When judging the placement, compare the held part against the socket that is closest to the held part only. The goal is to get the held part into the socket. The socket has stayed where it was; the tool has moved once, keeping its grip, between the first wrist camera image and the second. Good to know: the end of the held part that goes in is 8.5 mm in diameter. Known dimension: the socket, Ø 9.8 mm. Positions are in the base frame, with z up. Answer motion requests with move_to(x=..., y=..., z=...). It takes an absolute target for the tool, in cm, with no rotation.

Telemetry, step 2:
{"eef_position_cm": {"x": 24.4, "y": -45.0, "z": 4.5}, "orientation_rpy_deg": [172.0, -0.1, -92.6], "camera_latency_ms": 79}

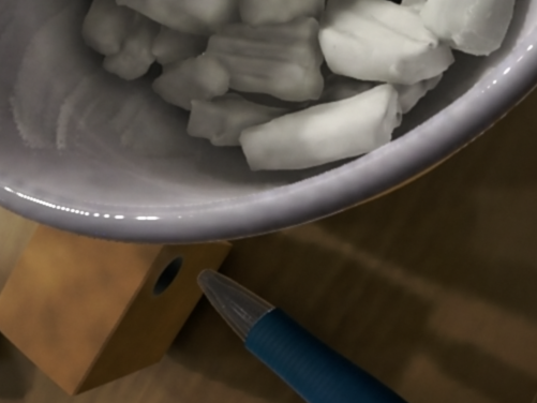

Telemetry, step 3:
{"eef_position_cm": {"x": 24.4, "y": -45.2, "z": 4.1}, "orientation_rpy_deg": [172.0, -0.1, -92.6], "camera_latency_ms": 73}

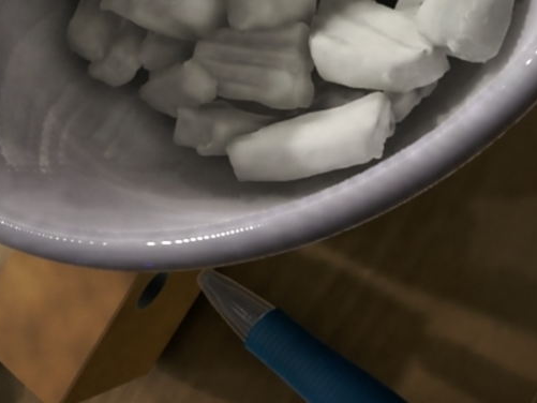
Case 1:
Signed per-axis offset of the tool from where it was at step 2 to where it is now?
{"x": 0.0, "y": -0.2, "z": -0.4}
